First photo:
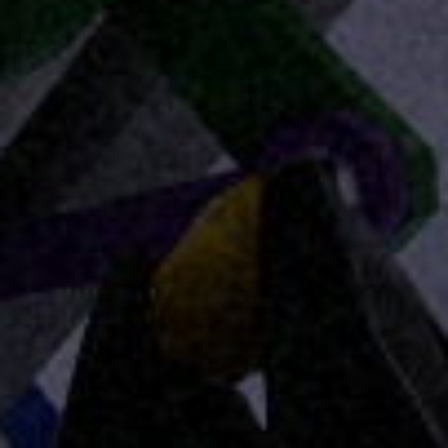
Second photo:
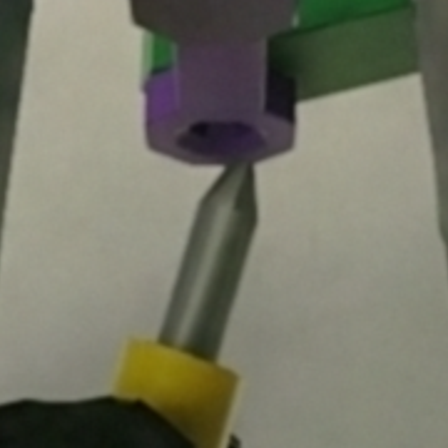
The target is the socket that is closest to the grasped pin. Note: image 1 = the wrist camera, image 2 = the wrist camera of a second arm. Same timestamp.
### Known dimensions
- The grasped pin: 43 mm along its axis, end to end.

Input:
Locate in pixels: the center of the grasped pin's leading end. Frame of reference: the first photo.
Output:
(312, 168)

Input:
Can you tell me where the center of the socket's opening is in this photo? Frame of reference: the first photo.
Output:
(317, 192)

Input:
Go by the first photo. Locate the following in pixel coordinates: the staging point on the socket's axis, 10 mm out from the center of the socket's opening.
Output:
(275, 200)

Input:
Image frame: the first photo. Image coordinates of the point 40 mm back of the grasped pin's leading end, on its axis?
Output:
(225, 305)

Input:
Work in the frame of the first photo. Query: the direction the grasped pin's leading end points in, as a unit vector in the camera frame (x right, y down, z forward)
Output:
[0.20, -0.23, 0.95]

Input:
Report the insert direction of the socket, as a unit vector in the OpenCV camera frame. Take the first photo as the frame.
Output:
[0.48, 0.01, 0.88]

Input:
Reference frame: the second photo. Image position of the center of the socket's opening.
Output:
(220, 138)

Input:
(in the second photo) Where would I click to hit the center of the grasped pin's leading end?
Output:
(243, 160)

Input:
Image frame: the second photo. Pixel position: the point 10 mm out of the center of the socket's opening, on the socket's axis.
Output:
(220, 223)

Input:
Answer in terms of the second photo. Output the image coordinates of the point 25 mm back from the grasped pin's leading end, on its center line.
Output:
(178, 384)

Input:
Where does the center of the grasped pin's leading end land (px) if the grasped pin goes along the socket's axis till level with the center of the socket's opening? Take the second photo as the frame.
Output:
(243, 141)

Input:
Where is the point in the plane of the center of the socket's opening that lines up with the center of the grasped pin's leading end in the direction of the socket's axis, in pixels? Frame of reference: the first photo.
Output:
(321, 167)

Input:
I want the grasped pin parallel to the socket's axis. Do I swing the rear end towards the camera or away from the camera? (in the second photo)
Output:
towards

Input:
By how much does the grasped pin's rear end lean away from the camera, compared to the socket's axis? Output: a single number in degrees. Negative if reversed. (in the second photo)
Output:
12

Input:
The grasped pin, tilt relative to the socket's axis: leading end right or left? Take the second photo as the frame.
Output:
right

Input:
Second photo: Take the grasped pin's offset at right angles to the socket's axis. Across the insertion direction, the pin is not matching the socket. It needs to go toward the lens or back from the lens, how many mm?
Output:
Toward the lens, 1.2 mm.

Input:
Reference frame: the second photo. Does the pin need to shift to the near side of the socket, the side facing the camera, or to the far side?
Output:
near

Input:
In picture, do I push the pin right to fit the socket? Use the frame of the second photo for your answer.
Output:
No

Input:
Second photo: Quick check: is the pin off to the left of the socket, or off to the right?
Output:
It's off to the right.

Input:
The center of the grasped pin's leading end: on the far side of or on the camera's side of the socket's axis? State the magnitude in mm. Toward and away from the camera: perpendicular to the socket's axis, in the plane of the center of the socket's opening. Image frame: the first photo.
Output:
camera's side, 1.0 mm
